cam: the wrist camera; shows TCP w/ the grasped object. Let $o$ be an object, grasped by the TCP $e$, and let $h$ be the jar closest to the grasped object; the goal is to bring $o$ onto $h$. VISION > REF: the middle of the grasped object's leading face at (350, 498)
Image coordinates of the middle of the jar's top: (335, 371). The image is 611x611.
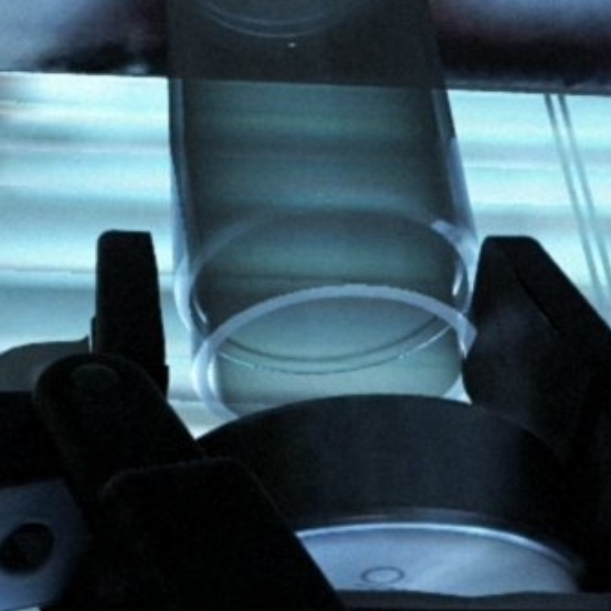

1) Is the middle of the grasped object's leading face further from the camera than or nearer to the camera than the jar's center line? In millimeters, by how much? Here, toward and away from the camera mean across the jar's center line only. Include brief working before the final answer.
Leading end at (350, 498), jar at (335, 371)
Gap along the axis ≈ 29.0 mm
Pushed straight on, it lands at (326, 286)
Its miss has a component of 84.5 px nearer to the camera
Scale that way ≈ 4.42 px/mm
Offset = 84.5 / 4.42 = 19.1 mm
=> Nearer, 19.1 mm

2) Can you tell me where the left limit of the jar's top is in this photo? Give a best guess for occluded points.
(192, 385)

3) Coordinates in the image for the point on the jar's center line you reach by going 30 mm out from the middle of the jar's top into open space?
(358, 579)

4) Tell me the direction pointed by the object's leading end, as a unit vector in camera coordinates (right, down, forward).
[0.01, -0.82, 0.58]
